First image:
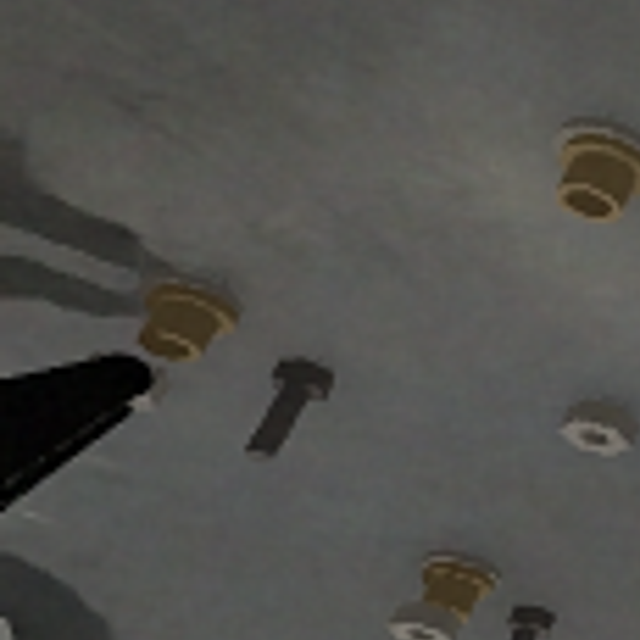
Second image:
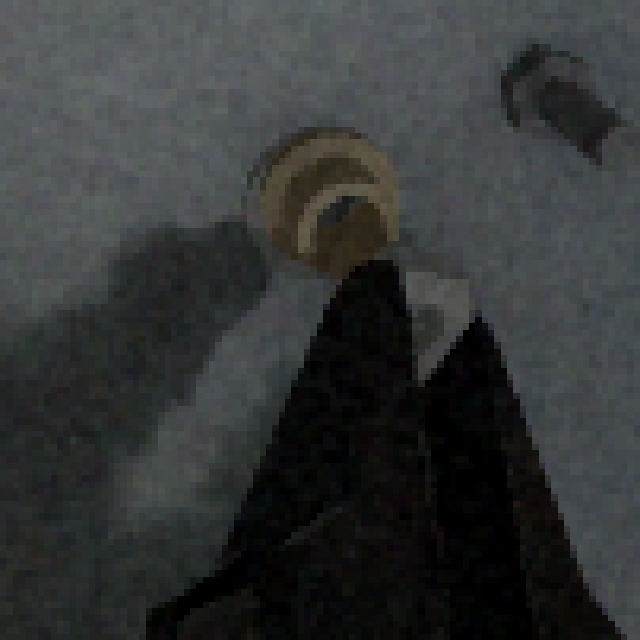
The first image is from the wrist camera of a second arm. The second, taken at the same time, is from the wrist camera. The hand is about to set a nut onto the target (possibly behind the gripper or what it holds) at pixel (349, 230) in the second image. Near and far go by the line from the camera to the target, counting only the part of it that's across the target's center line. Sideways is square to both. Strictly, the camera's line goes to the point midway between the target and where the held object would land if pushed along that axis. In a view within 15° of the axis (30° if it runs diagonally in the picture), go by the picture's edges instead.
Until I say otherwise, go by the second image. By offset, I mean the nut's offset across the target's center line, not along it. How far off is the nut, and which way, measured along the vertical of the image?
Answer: 7 mm toward the bottom
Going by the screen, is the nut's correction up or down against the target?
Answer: The correction is up on the screen.
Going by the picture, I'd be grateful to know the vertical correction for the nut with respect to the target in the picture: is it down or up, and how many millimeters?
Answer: Up, 7 mm
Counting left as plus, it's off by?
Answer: -4 mm
